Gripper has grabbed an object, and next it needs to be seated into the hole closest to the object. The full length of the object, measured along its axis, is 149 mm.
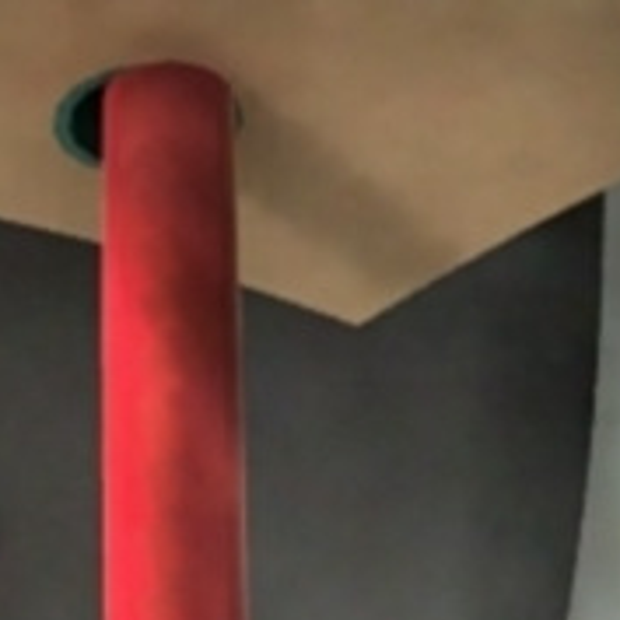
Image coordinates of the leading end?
[169, 99]
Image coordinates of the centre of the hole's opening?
[147, 122]
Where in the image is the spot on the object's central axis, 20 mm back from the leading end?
[172, 283]
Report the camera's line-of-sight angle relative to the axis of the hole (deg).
48
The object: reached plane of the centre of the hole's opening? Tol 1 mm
Yes
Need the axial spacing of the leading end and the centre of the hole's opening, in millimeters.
0.5
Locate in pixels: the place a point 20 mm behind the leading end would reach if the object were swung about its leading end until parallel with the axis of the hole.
[183, 280]
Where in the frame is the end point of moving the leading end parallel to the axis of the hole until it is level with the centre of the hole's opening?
[168, 94]
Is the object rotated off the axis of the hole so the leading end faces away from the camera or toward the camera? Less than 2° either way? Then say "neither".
neither
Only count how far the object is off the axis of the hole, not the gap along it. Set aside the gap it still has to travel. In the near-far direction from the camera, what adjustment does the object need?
Move it farther from the camera.
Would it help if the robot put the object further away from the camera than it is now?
Yes
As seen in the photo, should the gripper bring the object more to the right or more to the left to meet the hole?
It should bring it more to the left.
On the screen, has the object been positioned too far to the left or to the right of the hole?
It has been positioned too far to the right.
